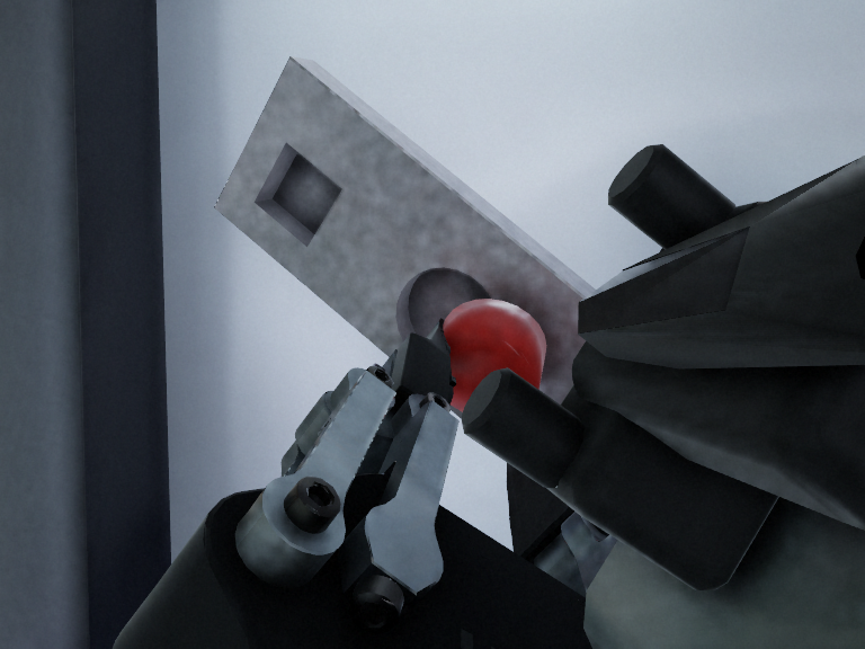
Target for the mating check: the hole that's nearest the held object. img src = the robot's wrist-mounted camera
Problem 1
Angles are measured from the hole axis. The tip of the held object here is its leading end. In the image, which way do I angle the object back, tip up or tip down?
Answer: Tip down
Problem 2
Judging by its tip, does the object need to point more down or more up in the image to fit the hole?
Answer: down
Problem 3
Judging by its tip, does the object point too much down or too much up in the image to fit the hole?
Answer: up
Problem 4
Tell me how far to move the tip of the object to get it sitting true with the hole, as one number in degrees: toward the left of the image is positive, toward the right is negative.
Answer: -4°
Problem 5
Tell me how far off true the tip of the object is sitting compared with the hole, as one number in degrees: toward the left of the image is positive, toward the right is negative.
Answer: 4°
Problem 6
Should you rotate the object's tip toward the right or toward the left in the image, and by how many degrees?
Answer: Toward the right, 4°
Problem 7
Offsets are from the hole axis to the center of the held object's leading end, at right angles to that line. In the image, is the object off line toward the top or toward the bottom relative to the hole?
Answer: Toward the bottom
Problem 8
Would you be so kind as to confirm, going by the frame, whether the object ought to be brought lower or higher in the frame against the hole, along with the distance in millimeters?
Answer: Higher, 3.2 mm
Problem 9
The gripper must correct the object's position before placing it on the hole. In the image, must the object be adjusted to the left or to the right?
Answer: To the left
